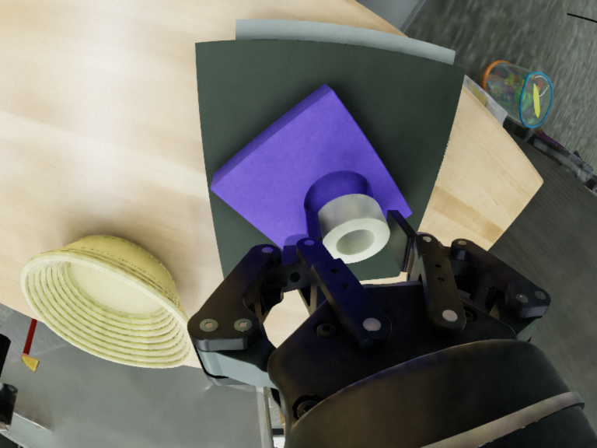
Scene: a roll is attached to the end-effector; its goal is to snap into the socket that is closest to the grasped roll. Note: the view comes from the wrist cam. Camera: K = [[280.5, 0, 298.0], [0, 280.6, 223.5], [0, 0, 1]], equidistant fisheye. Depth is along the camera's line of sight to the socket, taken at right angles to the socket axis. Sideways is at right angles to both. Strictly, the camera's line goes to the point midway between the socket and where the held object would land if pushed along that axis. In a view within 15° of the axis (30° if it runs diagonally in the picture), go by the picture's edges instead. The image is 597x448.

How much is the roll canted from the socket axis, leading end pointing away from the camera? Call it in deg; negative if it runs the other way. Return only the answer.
-9.4

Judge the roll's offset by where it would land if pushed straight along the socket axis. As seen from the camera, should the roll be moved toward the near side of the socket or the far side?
near

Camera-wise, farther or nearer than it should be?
Farther
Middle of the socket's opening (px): [339, 202]
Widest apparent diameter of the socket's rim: 71 px
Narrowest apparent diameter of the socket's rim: 57 px
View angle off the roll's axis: 50.7°
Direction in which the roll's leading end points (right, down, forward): [-0.14, -0.74, 0.65]
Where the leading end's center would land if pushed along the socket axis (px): [344, 211]
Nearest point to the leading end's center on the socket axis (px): [342, 209]
